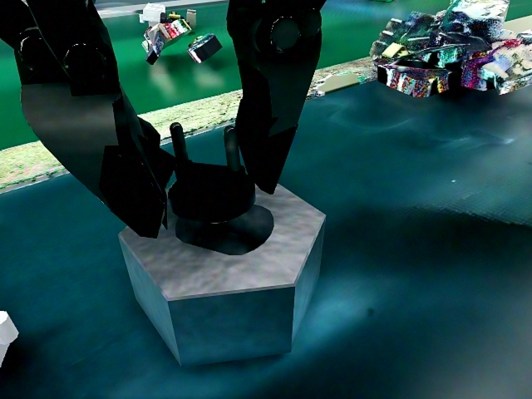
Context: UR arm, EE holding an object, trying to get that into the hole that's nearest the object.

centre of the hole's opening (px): (225, 223)
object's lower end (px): (214, 203)
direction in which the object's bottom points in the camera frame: [0.07, 0.86, 0.50]
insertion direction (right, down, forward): [0.00, 0.82, 0.58]
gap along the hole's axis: 6.3 mm
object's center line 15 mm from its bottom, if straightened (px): (210, 165)
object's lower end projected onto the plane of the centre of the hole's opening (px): (215, 217)
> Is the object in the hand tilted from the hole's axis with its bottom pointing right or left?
right
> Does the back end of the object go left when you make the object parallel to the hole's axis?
no
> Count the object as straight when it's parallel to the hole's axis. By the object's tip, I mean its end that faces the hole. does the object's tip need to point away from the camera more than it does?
yes
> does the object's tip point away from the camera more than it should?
no
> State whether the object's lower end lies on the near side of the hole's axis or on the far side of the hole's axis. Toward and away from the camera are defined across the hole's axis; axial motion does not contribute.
far side
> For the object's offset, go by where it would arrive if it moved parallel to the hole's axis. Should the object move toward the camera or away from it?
toward
